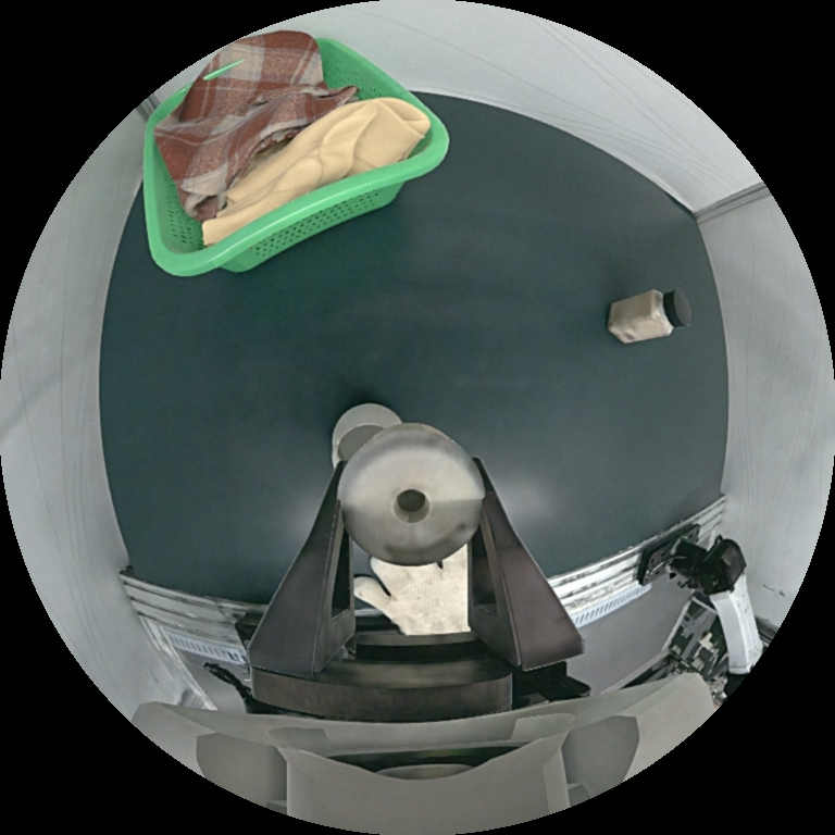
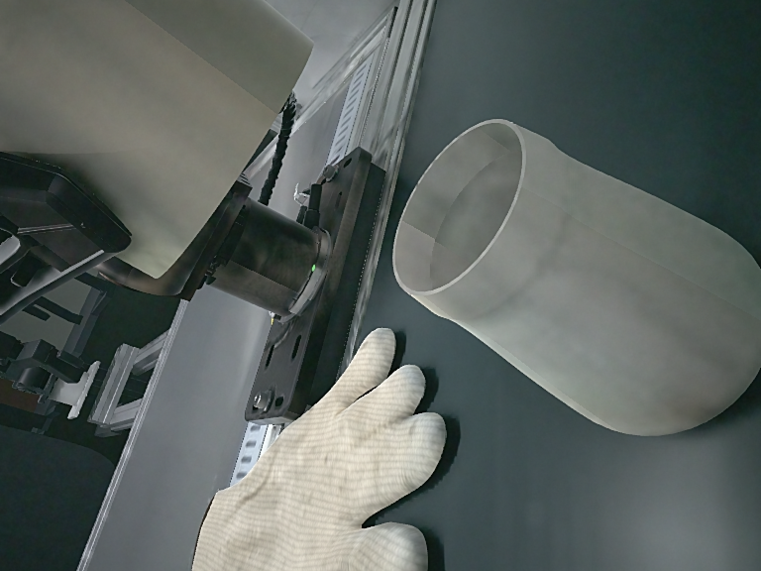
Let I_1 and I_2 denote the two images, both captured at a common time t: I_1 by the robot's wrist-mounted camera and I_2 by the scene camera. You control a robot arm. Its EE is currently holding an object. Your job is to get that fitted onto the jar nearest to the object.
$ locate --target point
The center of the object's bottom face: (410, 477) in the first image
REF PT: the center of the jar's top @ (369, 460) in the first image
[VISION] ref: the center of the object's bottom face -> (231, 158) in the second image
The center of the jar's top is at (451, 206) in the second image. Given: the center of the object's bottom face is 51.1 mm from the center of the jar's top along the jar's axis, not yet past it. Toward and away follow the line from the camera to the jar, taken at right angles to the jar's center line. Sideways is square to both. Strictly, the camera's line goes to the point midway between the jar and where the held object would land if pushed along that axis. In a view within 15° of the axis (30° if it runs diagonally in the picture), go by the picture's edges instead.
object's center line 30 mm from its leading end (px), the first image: (411, 500)
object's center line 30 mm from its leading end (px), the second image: (65, 46)
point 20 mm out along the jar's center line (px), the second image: (383, 165)
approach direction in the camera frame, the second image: [0.80, 0.39, 0.45]
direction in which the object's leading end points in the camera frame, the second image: [0.76, 0.50, 0.40]
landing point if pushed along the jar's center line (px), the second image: (445, 272)
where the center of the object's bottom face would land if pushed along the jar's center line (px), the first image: (399, 455)

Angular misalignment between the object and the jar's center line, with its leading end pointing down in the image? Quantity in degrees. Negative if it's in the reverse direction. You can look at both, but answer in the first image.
1

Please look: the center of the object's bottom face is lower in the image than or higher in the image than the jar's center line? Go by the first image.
higher

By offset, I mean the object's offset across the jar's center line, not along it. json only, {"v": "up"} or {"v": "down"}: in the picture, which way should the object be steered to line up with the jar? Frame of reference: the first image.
{"v": "down"}

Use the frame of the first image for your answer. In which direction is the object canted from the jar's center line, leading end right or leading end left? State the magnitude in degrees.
right, 7°
